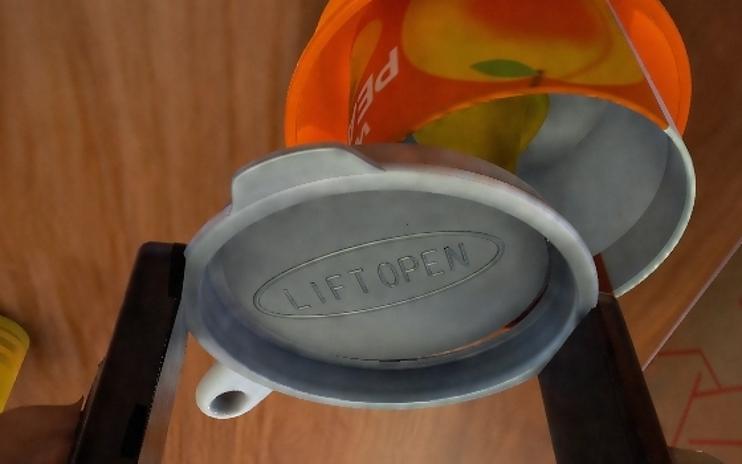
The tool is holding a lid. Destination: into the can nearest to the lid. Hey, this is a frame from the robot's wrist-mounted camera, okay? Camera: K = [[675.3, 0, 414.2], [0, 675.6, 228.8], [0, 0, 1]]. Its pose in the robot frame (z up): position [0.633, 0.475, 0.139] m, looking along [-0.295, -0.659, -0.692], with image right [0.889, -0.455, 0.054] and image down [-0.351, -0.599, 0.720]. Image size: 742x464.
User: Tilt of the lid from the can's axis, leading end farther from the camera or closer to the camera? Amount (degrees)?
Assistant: Closer, 3°
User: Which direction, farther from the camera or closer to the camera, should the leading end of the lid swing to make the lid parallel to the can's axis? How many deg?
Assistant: Farther, 3°
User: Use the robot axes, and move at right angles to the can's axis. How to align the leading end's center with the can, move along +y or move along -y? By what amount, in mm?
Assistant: -y, 13.7 mm
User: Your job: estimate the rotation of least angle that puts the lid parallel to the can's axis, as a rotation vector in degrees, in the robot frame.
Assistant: [-3, 2, 0]
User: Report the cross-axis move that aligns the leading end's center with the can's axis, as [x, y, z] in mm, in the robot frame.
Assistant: [20.5, -13.7, 0.0]
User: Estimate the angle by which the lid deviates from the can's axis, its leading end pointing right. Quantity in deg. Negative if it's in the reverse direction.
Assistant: +1
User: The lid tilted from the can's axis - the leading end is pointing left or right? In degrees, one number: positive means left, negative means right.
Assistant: -1
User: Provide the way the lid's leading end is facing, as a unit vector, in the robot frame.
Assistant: [0.04, 0.05, -1.00]
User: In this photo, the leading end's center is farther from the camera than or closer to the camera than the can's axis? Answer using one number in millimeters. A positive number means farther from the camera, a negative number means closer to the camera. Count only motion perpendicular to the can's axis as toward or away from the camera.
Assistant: -6.1
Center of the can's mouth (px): (518, 230)
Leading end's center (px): (388, 272)
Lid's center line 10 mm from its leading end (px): (389, 322)
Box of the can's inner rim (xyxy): [352, 93, 690, 328]
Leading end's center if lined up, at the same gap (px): (529, 277)
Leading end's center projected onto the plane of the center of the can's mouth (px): (386, 224)
